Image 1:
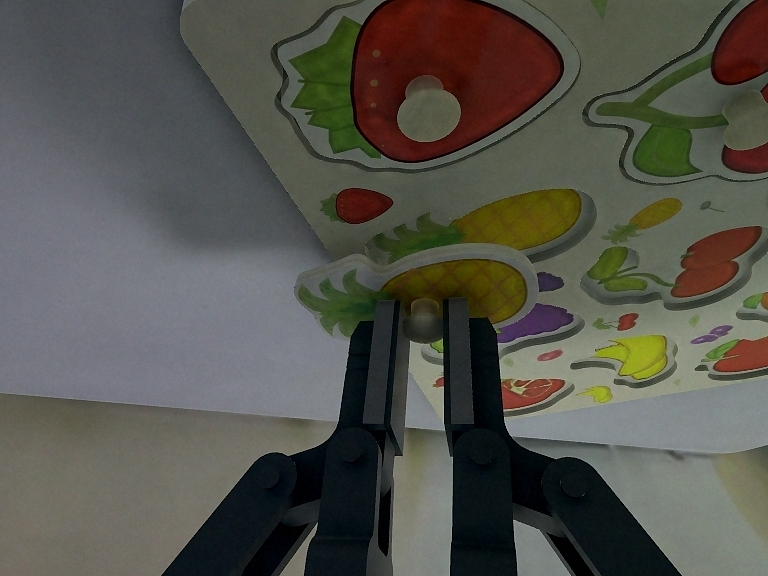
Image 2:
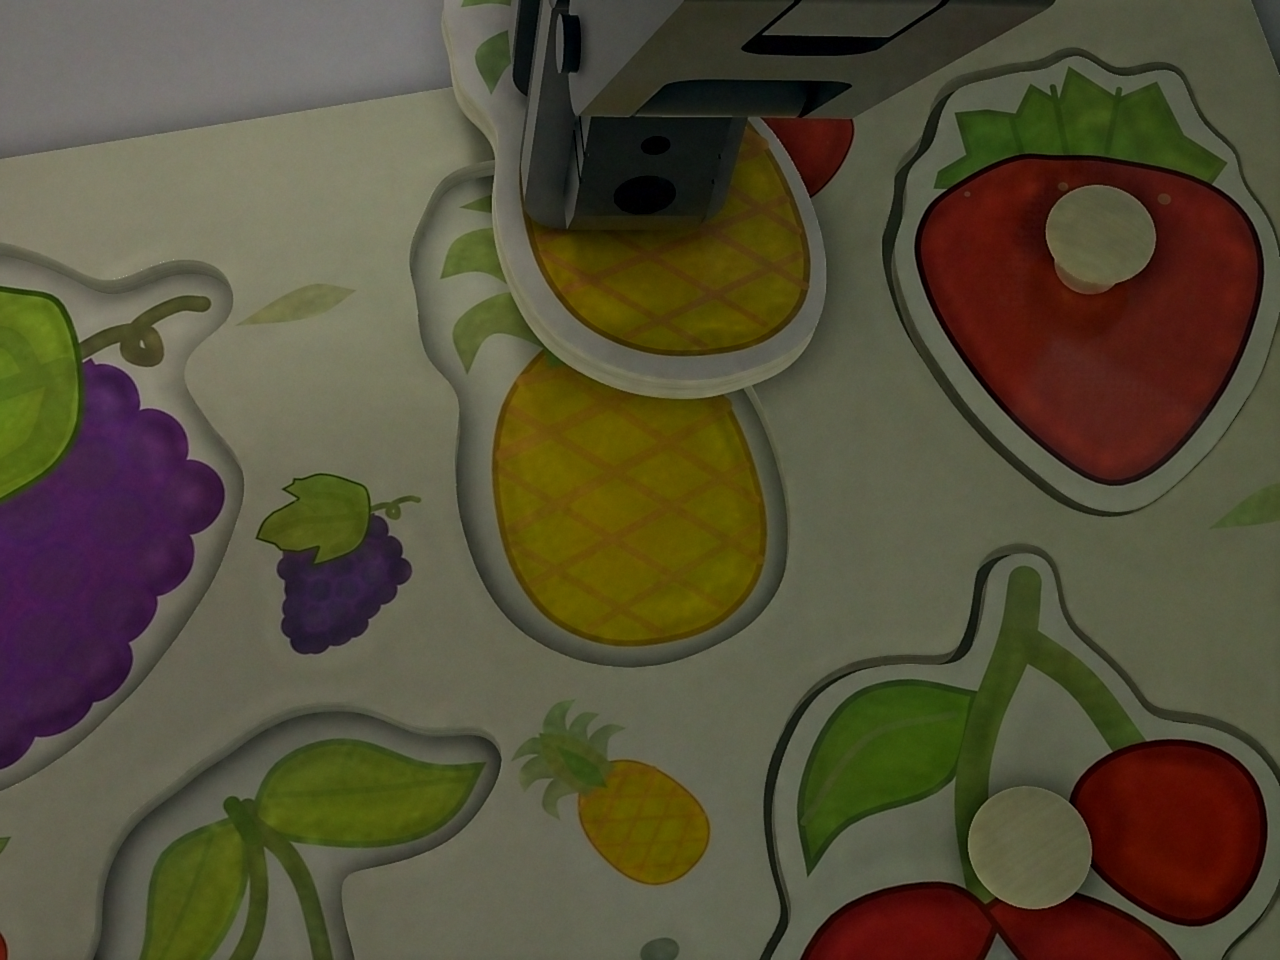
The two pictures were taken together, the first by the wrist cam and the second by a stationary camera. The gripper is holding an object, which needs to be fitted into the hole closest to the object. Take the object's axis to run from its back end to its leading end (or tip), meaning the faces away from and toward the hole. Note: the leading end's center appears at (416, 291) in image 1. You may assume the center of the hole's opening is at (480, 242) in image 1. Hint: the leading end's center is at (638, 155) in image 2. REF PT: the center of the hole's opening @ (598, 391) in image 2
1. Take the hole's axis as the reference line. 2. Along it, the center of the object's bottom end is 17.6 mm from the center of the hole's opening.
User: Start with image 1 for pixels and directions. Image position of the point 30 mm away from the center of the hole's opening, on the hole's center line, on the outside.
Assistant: (498, 328)
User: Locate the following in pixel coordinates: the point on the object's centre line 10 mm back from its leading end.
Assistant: (414, 319)
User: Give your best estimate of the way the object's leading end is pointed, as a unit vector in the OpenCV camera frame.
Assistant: [0.07, -0.79, 0.61]
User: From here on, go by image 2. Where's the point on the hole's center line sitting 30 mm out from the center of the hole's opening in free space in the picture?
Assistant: (602, 268)
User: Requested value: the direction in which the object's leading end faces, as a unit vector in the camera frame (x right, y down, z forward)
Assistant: [-0.16, 0.52, 0.84]
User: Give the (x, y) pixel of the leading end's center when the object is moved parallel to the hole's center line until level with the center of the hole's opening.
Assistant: (633, 232)
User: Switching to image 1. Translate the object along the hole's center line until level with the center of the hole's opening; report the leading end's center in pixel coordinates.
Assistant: (410, 241)
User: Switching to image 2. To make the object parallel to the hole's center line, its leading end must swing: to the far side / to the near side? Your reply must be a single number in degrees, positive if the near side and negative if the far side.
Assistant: -8
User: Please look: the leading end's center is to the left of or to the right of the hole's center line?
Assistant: right
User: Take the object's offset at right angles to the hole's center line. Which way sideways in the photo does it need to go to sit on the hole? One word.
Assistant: left
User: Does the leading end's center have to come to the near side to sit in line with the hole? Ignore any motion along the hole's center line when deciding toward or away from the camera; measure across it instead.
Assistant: yes
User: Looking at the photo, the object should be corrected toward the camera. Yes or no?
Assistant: Yes
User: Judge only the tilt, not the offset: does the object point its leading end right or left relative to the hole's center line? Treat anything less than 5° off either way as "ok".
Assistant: left
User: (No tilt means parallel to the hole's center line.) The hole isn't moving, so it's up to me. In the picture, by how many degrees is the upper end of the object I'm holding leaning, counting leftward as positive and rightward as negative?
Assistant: -7°
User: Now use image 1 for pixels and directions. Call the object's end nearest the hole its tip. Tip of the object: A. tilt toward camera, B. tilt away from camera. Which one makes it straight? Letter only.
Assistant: A
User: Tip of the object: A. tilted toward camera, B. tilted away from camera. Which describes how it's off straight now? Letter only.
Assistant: B
